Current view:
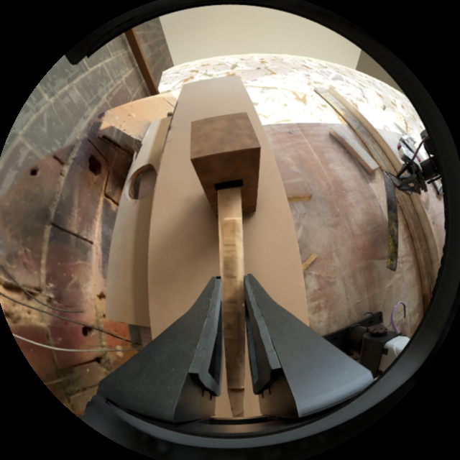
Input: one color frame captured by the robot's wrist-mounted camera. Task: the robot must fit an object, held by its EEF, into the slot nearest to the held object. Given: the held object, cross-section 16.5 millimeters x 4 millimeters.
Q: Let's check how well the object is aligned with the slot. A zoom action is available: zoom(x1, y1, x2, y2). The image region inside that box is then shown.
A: zoom(150, 150, 280, 280)
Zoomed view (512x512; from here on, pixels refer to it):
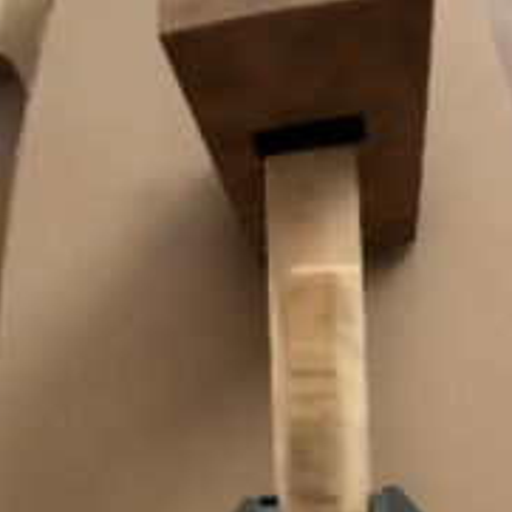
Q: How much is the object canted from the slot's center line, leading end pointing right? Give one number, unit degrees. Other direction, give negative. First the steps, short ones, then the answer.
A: Leading end at (312, 151)
50 mm back along its center line: (327, 422)
If it were straight, that would be at (354, 418)
The difference has a component of 27.8 px left
At about 6.37 px/mm, that's 27.8 / 6.37 = 4.4 mm
Its tail end leans asin(4.4 / 50) = 5° that way, so its leading end points right
So: 5
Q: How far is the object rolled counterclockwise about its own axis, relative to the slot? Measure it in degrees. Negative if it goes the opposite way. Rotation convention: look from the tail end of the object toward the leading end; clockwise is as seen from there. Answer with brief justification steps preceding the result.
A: Across its leading end, its midline runs from (269, 154) to (355, 149)
Matched to the slot, that would run from (269, 156) to (355, 147)
So it's rolled about 3° clockwise
So: -3
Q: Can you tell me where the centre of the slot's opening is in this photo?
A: (309, 136)
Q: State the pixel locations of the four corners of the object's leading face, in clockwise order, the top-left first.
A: (268, 148), (355, 143), (355, 155), (270, 160)
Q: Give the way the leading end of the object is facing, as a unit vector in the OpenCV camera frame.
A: [-0.05, -0.94, 0.33]
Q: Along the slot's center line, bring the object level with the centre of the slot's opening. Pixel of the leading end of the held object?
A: (310, 142)
